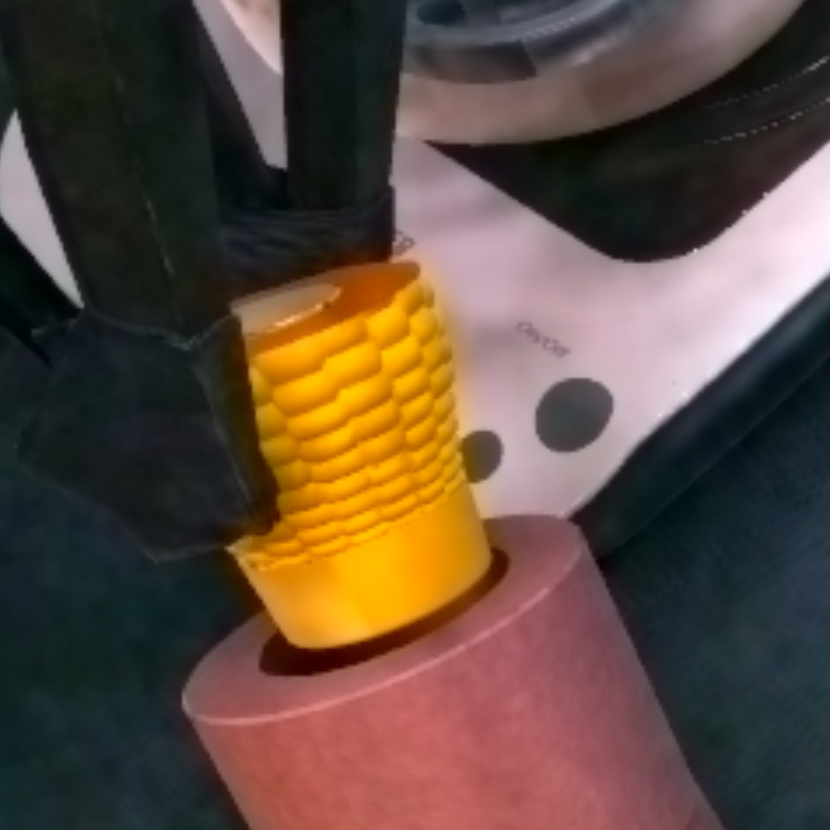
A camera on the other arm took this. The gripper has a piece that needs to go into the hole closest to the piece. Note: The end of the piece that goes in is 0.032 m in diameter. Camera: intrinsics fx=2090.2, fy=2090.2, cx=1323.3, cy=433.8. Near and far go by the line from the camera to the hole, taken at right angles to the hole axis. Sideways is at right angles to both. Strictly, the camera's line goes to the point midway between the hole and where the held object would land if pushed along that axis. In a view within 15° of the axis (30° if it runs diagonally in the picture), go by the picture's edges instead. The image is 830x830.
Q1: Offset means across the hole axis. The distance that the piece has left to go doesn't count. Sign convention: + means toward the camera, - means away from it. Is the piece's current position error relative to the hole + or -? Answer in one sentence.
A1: The error is +.
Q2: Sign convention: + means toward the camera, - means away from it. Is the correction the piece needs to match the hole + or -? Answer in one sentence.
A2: The correction is -.
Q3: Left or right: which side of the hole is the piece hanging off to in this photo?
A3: right
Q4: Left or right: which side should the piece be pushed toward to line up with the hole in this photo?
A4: left
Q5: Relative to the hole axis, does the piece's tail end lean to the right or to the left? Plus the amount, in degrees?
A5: 1.3° right
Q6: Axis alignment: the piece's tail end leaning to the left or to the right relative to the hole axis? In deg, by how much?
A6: 1.3° right
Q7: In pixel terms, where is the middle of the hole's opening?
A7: (386, 608)
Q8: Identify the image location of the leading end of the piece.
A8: (392, 598)
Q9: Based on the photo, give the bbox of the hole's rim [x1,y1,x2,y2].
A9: [259, 546, 509, 676]
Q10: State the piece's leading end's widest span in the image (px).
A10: 222
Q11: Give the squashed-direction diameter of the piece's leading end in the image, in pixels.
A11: 64
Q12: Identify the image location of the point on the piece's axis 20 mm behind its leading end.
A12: (327, 459)
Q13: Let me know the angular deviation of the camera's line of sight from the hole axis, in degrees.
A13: 72.0
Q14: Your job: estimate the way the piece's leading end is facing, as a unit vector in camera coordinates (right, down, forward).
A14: [0.24, 0.90, 0.38]
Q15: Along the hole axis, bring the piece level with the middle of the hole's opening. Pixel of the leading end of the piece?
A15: (402, 618)
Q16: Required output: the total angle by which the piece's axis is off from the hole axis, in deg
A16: 1.3
